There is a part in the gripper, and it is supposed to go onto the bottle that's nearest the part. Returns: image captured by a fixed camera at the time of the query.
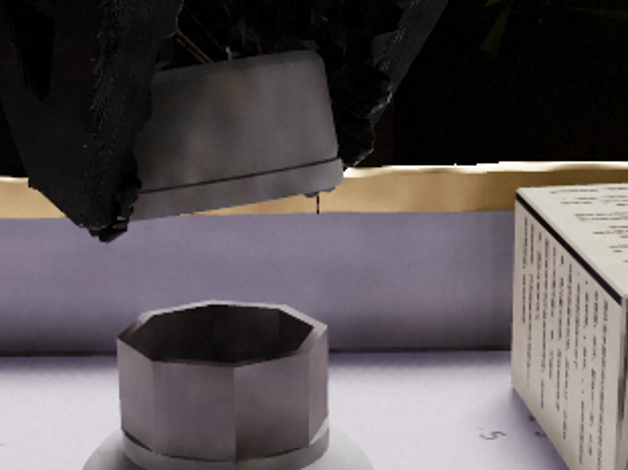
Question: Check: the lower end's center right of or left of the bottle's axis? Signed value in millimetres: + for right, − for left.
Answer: -1

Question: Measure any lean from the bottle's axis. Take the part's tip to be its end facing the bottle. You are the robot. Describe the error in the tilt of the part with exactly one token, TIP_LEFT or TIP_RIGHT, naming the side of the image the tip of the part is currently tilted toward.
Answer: TIP_RIGHT

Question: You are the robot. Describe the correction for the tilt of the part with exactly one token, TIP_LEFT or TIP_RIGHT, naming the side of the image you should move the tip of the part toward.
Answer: TIP_LEFT

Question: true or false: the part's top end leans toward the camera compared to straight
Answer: false

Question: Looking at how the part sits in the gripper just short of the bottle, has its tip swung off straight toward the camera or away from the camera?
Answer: Its tip has swung 12° toward the camera.
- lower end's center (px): (213, 203)
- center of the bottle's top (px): (222, 331)
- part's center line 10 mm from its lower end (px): (200, 116)
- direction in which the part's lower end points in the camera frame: [0.16, 0.98, 0.07]
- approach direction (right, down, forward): [0.05, 0.96, 0.28]
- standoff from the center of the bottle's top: 15 mm
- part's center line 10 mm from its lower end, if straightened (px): (211, 117)
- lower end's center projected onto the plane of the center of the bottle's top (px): (217, 331)
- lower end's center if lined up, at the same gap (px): (218, 203)
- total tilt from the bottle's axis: 14°
